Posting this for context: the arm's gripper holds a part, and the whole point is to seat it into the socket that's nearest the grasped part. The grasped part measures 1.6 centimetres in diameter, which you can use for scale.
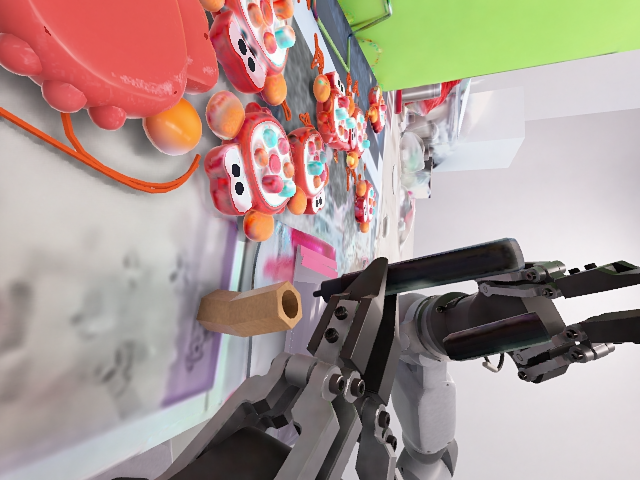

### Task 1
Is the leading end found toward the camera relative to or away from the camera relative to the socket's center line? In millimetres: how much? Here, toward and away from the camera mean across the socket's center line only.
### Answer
toward, 10.6 mm
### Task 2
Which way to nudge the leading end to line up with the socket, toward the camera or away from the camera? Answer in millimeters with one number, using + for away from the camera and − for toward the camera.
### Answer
10.6
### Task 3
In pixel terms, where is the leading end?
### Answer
(313, 294)
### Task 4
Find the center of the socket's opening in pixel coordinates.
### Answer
(290, 303)
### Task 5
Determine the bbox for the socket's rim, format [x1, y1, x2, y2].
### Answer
[281, 289, 298, 318]
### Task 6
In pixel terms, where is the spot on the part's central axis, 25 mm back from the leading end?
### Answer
(353, 286)
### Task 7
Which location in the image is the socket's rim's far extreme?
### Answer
(297, 302)
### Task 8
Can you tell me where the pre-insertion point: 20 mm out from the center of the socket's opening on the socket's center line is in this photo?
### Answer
(317, 298)
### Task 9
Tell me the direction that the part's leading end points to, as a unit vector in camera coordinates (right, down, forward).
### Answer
[-0.87, 0.26, 0.41]
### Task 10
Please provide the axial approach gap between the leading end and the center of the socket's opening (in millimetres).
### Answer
23.4 mm
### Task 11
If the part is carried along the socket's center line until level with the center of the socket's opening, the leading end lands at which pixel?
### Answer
(280, 302)
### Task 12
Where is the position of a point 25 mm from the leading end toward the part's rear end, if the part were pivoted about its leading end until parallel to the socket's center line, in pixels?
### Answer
(352, 285)
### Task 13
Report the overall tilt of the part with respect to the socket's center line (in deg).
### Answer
1 degree
